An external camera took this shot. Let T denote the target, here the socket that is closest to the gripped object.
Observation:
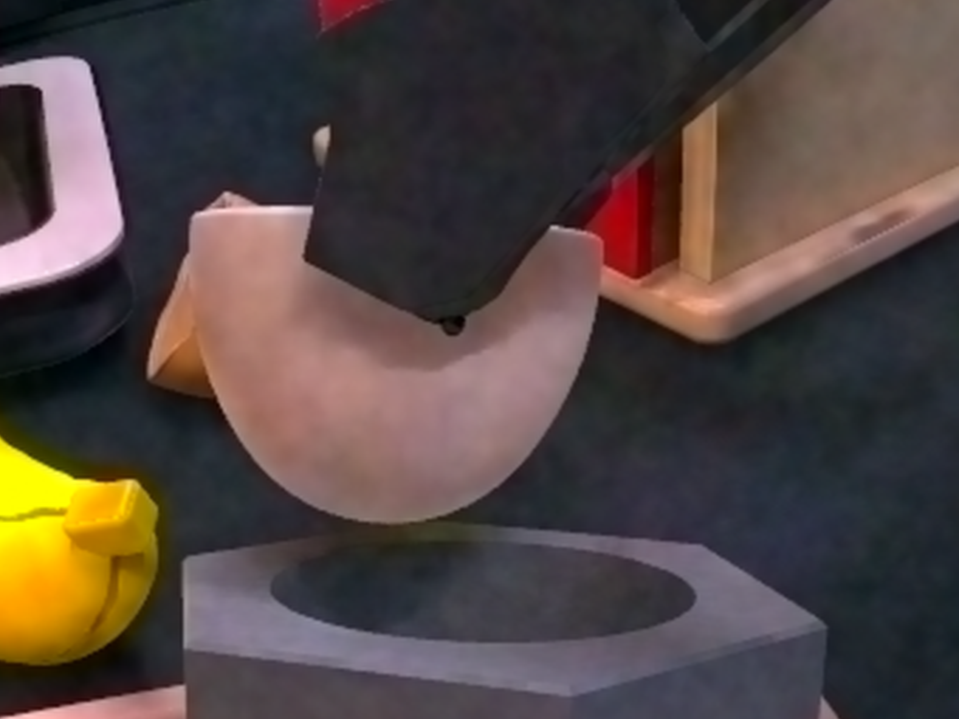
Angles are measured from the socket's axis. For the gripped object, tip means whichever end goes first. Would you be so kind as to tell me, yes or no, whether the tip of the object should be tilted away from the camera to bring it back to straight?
Yes
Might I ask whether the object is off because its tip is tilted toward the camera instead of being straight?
Yes
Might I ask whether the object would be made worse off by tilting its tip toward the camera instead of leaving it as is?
Yes
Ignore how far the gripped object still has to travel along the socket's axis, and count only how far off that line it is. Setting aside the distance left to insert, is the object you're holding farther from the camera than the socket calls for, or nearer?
Farther
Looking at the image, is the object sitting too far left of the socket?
Yes
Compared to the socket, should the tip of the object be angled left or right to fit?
Right.
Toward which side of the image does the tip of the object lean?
Left
